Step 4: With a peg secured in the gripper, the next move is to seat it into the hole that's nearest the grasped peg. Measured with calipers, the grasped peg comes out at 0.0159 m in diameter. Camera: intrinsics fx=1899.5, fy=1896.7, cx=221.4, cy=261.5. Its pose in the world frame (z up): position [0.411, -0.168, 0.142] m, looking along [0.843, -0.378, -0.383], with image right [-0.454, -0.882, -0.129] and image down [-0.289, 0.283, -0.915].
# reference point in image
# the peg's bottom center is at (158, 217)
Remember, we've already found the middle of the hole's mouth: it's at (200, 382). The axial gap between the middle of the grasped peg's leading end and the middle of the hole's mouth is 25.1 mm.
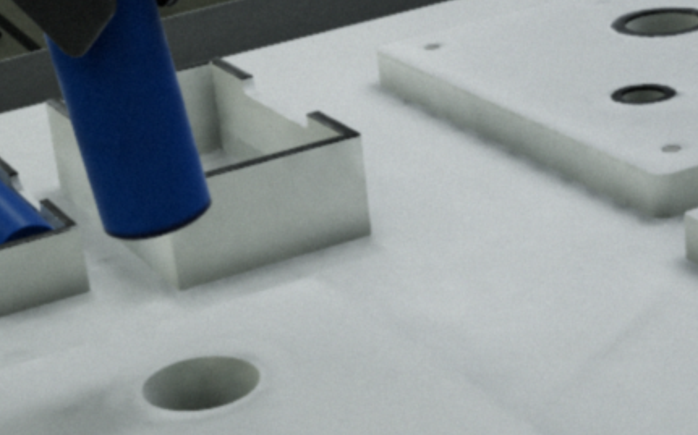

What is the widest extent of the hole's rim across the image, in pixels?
119 px
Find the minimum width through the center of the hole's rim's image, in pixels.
52 px
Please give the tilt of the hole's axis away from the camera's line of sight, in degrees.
64 deg
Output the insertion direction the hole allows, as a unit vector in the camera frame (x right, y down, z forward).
[0.13, 0.91, 0.38]
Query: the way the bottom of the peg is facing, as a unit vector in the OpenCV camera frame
[0.25, 0.89, 0.38]
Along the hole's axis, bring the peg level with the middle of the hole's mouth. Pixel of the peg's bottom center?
(182, 374)
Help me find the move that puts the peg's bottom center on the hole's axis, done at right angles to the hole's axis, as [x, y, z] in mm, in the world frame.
[-4.2, -0.9, 0.0]
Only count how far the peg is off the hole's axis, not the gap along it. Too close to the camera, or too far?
Too far.
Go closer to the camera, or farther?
Closer.
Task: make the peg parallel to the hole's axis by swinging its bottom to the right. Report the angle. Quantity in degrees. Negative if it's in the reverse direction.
-7
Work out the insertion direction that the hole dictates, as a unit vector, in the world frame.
[0.00, 0.00, -1.00]
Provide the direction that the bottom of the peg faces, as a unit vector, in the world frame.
[-0.05, -0.11, -0.99]
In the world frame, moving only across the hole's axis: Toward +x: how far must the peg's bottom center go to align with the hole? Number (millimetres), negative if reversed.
-4.2
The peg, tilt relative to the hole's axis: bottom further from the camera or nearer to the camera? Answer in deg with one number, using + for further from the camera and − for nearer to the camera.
0
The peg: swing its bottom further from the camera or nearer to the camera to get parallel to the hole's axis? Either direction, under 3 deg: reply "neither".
neither
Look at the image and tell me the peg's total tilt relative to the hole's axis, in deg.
7 deg
